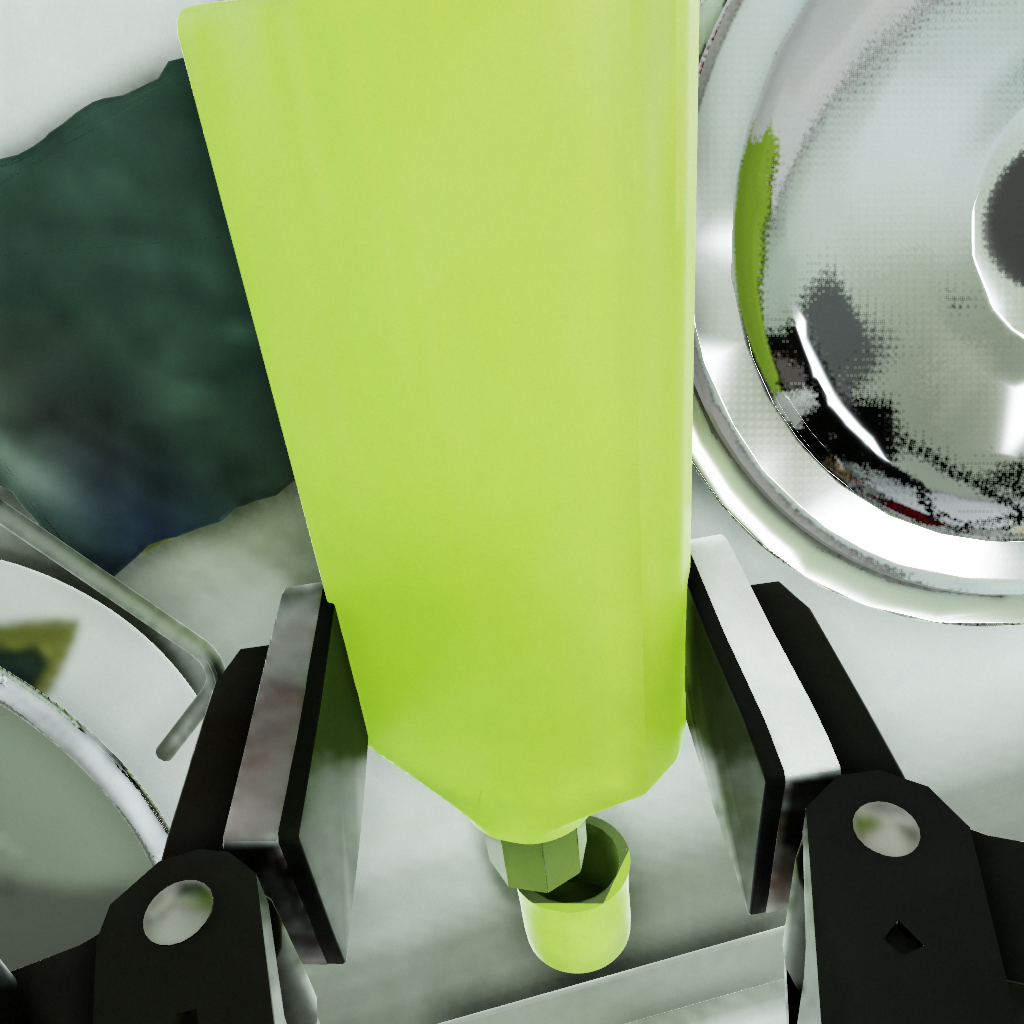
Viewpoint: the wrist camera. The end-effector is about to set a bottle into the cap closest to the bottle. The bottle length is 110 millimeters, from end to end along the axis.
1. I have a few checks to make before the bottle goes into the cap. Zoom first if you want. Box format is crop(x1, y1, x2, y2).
crop(330, 484, 870, 1024)
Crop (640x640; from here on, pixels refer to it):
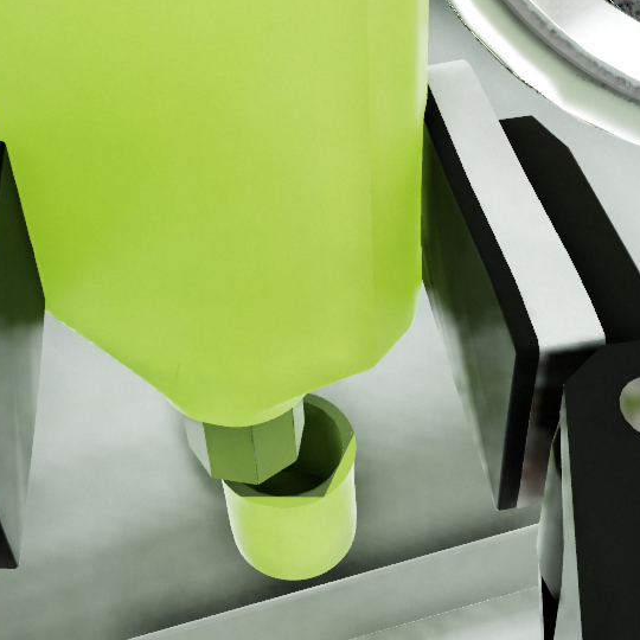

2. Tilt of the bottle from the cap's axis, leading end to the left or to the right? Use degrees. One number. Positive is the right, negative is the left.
-1.0

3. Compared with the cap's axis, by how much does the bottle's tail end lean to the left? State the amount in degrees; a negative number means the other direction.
-1.0

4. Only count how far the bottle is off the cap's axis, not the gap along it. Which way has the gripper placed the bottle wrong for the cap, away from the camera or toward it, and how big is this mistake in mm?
Toward the camera, 8.5 mm.

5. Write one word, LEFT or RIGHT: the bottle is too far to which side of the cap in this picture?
LEFT

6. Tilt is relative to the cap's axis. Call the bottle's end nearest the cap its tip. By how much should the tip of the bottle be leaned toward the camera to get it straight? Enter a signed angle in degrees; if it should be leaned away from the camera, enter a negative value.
4.0°
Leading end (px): (246, 432)
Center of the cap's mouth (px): (284, 445)
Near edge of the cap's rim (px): (292, 496)
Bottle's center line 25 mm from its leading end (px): (229, 290)
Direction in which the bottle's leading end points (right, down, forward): [0.10, 0.84, 0.53]
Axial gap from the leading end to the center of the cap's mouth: 13.4 mm
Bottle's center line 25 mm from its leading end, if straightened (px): (224, 279)
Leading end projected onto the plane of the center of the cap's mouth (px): (257, 503)
